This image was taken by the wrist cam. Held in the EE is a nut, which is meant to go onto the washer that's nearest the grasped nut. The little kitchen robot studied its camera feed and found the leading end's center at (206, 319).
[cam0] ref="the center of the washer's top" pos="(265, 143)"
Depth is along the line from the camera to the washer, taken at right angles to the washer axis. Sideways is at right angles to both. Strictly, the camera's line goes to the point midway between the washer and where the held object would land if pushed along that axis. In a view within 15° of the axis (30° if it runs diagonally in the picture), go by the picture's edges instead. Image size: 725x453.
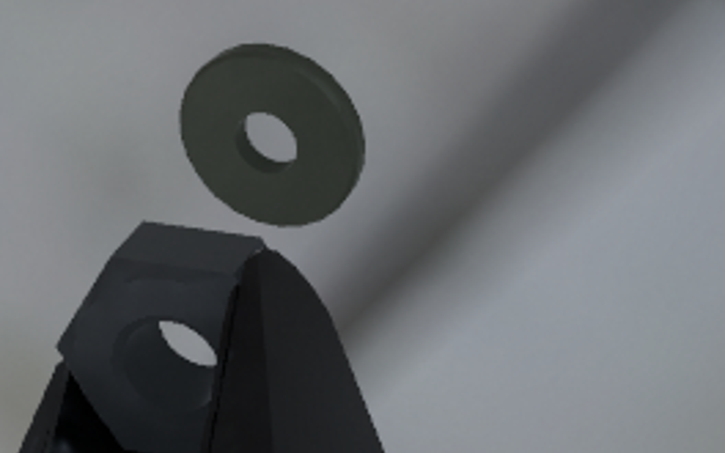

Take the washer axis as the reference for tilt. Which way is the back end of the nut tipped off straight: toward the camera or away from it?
The back end is tipped toward the camera.
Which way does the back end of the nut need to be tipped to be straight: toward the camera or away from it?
The back end needs to be tipped away from the camera.
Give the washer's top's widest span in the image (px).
197
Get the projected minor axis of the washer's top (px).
156
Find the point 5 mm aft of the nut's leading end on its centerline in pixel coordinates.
(183, 350)
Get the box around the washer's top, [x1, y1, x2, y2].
[178, 53, 355, 229]
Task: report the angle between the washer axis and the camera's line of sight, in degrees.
37
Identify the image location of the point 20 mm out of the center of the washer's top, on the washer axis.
(156, 267)
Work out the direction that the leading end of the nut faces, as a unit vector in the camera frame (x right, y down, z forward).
[0.28, -0.46, 0.85]
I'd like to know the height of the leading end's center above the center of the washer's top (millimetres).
22.0
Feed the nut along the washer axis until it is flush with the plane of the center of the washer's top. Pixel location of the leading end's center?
(320, 177)
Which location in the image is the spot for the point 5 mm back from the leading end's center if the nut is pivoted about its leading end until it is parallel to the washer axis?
(176, 357)
